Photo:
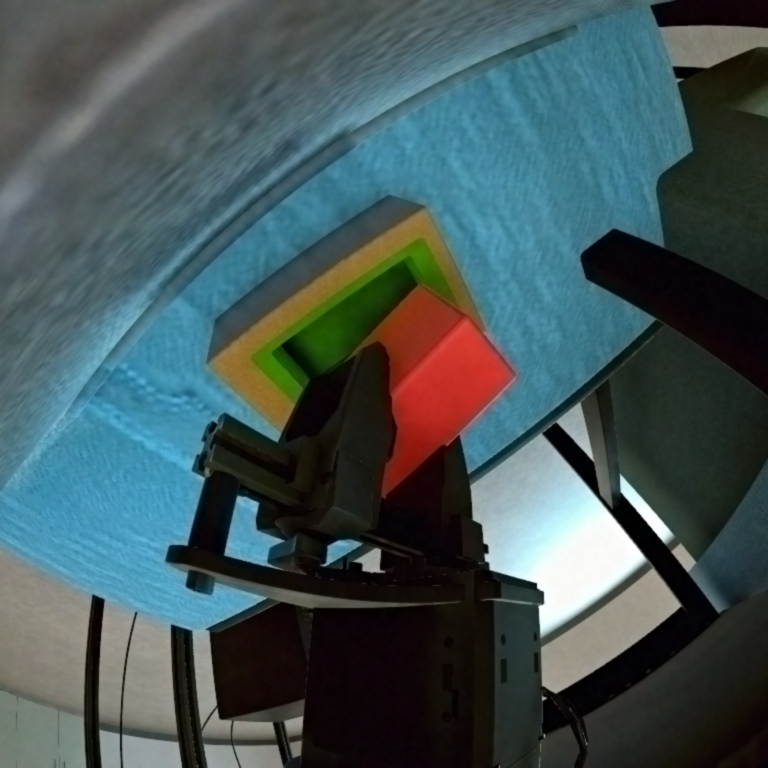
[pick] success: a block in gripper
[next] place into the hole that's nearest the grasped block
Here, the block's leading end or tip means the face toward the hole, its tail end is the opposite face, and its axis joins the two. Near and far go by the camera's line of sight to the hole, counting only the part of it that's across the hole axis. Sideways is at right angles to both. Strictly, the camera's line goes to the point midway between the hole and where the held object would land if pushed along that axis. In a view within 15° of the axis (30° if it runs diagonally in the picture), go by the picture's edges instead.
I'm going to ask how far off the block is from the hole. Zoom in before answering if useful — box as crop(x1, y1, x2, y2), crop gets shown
crop(160, 180, 540, 560)
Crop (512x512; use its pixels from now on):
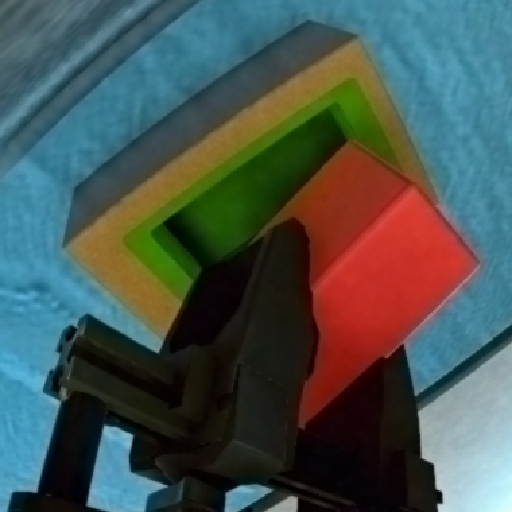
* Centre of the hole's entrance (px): (270,206)
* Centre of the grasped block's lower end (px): (302,261)
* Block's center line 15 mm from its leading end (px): (323,293)
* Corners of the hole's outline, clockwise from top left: (148,233), (337,100), (384,185), (213,301)
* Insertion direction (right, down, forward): [-0.30, -0.54, 0.79]
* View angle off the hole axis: 30°
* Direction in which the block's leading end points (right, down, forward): [-0.32, -0.50, 0.81]
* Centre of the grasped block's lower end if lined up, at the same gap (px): (290,240)
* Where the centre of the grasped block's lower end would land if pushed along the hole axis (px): (281,226)
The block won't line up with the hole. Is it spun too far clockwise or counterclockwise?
It's spun 12° too far counterclockwise.
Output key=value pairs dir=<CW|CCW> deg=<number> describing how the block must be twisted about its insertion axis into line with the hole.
dir=CW deg=12
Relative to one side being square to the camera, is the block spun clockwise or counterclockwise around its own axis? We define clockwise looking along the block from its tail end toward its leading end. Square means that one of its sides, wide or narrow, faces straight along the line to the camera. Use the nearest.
Counterclockwise
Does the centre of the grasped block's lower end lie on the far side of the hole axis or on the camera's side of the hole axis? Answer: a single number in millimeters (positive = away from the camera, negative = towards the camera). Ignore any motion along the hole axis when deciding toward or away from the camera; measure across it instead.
7
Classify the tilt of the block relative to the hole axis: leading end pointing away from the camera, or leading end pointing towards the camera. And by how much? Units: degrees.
2° away
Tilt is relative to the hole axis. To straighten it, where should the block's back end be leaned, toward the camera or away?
It should be leaned away from the camera.
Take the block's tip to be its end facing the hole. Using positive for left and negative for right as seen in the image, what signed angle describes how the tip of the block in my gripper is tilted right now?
2°
